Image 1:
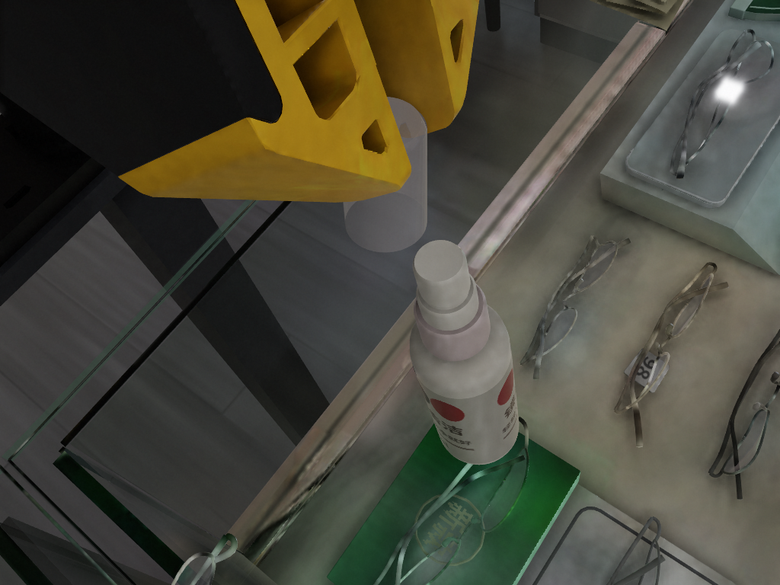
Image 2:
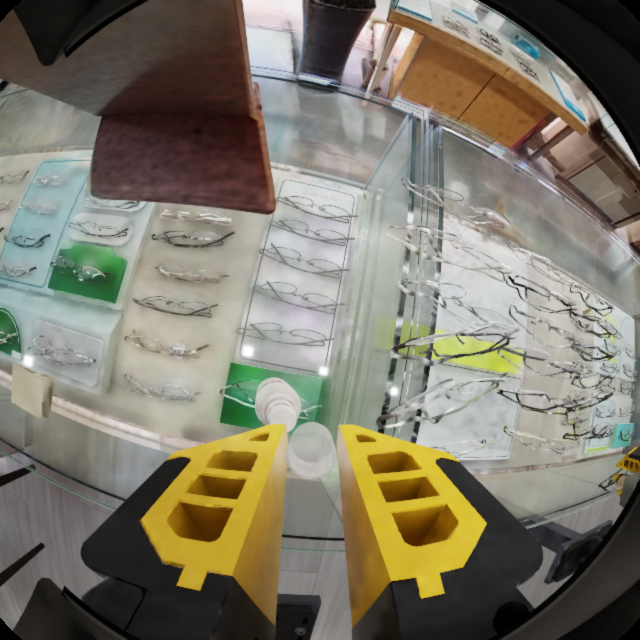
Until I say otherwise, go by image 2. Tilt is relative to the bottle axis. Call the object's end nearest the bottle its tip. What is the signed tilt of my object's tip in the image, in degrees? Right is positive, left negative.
8.9°
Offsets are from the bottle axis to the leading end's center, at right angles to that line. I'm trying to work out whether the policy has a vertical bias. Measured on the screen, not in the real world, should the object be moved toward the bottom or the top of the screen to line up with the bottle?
Top
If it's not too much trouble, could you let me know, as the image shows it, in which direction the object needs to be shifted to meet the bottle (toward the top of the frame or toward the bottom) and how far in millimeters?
Toward the top of the frame, 3.9 mm
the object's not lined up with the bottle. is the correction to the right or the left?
to the left
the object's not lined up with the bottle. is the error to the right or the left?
to the right
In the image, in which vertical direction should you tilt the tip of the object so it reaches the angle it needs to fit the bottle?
Up
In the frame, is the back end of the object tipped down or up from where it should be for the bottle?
up
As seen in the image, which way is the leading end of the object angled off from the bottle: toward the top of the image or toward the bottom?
bottom
